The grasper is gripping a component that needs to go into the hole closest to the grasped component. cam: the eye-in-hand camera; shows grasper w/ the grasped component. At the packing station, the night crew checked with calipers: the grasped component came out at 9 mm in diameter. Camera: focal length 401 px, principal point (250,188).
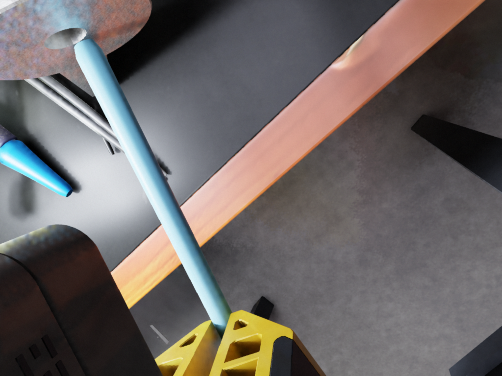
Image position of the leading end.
(84,44)

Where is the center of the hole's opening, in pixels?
(65,38)

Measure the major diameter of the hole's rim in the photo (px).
44

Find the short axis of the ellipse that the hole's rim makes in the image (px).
18

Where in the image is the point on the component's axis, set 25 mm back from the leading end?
(118,112)

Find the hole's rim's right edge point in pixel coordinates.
(86,31)

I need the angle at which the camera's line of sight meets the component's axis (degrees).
70

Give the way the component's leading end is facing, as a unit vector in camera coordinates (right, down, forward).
[-0.43, -0.90, -0.10]

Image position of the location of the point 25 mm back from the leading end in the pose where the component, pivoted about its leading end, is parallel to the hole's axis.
(117,112)

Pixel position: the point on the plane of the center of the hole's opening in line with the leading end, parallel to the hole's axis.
(83,41)

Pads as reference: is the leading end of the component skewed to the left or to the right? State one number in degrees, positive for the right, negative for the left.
0

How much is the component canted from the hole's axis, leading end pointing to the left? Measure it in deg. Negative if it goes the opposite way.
1

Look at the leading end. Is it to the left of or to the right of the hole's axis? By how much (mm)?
4 mm right

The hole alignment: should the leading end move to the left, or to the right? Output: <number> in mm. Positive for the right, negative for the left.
-4

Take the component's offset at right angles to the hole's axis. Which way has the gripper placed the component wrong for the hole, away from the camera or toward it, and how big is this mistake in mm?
Away from the camera, 7 mm.

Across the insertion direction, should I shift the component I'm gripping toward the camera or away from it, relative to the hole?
I should shift it toward the camera.
